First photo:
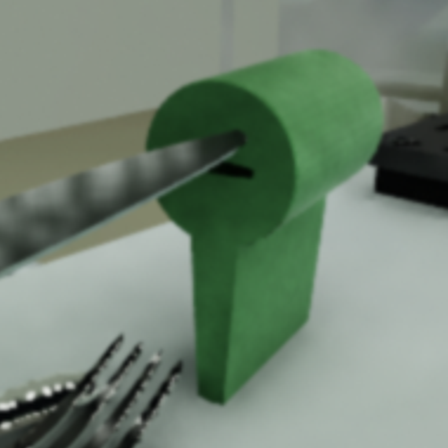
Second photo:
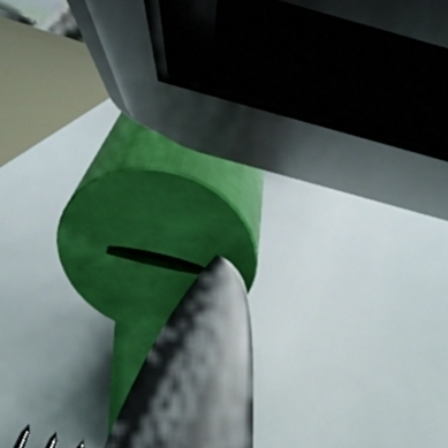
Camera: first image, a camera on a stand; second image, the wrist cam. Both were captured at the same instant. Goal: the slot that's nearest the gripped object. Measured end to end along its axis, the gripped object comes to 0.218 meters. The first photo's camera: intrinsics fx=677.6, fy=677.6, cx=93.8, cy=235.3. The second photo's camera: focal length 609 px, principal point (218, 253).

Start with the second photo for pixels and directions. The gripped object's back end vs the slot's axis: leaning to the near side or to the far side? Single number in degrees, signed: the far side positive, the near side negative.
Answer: 0.7

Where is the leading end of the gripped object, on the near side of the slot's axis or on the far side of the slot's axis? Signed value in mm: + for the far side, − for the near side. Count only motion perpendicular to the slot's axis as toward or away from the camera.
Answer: -11.1

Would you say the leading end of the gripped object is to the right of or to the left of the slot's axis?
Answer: right

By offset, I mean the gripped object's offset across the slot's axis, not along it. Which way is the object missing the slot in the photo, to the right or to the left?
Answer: It's missing it to the right.
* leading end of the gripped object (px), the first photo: (240, 132)
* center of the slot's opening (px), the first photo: (214, 167)
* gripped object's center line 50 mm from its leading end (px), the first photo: (54, 212)
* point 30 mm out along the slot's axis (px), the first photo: (130, 207)
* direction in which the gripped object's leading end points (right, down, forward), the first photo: [0.65, -0.32, 0.69]
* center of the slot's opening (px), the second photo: (155, 259)
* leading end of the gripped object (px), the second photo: (223, 258)
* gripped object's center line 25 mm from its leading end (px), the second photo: (199, 377)
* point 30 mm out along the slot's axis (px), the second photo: (116, 385)
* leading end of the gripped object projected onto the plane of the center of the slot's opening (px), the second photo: (228, 223)
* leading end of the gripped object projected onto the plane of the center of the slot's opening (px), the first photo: (265, 121)
